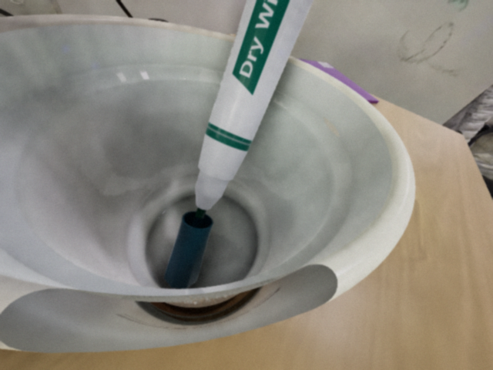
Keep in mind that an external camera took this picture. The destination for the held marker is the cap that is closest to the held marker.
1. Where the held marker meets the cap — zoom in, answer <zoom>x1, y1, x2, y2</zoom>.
<zoom>150, 160, 250, 260</zoom>
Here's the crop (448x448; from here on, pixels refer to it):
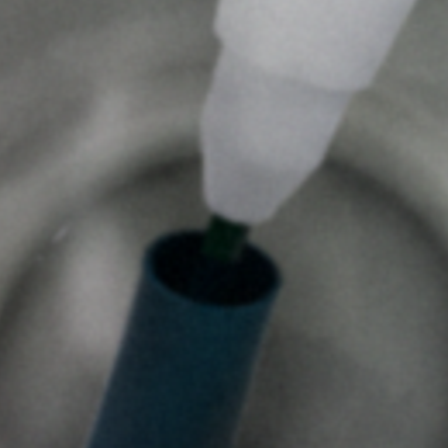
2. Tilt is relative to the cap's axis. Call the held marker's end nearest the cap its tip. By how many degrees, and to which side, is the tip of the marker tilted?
3° to the left
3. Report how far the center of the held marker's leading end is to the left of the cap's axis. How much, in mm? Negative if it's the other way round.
-0.2
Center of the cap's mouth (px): [214, 267]
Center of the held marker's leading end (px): [218, 262]
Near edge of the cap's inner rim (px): [203, 304]
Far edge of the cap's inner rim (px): [224, 235]
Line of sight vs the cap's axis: 57°
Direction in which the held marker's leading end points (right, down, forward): [-0.39, 0.87, 0.31]
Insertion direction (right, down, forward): [-0.34, 0.89, 0.30]
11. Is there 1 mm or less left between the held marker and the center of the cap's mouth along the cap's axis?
Yes
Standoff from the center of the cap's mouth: 0.7 mm
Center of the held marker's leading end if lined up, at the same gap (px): [216, 262]
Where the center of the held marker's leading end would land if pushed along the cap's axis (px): [217, 267]
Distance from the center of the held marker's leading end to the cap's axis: 0.3 mm
